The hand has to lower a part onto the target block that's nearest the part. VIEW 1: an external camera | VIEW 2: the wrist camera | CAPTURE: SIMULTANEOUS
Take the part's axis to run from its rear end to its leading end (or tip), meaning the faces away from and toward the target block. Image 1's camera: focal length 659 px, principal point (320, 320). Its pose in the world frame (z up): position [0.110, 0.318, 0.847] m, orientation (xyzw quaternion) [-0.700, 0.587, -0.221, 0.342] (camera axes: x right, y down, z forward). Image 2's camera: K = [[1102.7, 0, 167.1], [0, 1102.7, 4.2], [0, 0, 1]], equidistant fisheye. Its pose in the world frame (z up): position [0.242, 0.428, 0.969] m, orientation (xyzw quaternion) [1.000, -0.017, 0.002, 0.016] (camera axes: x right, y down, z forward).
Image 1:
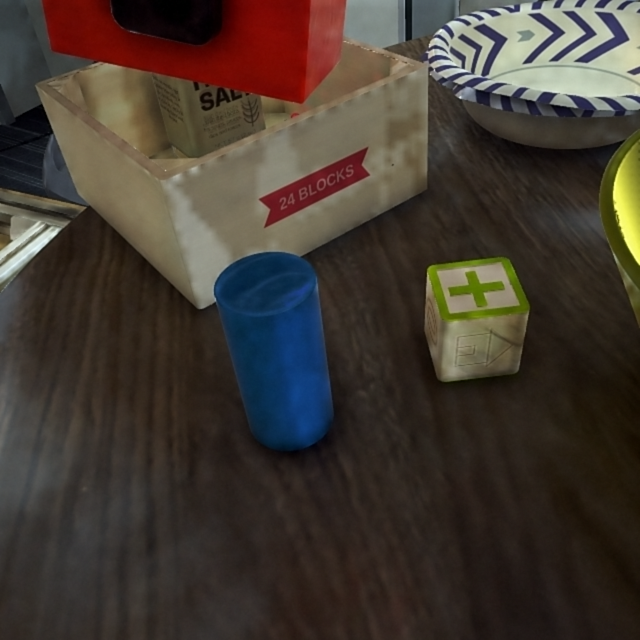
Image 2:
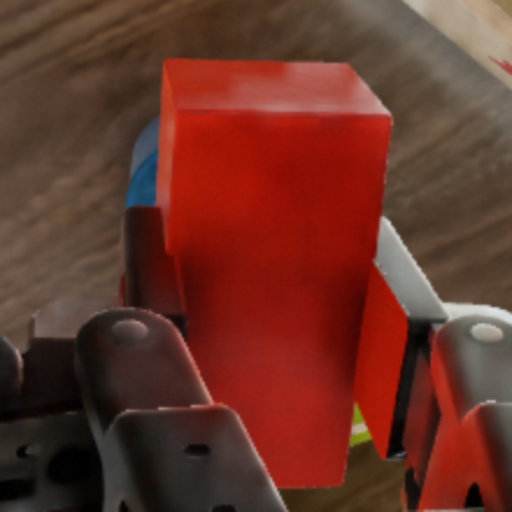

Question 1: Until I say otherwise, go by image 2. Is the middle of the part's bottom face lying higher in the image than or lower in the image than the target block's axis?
Higher
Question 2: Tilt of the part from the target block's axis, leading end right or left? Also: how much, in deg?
4° left
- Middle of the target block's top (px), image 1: (264, 281)
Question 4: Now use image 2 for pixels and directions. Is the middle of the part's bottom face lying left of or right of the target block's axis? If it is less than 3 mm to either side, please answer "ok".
Right
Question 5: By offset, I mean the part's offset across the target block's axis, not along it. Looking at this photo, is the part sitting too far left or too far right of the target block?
It's sitting too far right.
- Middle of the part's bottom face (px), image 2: (242, 236)
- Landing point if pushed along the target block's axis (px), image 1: (244, 265)
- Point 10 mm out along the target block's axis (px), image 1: (259, 253)
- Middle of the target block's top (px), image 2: (192, 206)
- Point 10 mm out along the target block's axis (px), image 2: (193, 216)
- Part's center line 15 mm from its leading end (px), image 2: (256, 274)
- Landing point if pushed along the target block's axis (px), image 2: (222, 169)
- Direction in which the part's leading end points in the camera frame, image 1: [-0.09, 0.75, 0.65]
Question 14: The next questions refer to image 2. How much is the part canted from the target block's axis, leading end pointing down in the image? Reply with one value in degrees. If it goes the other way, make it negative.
-9
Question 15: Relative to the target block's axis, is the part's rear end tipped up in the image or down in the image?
Down
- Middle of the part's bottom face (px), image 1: (200, 57)
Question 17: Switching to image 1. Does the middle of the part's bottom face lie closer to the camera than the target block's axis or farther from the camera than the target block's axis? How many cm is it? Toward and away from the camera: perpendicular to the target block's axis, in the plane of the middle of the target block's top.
1.0 cm farther
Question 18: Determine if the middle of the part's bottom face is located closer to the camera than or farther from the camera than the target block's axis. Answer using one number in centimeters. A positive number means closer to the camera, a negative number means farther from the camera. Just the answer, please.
-1.0
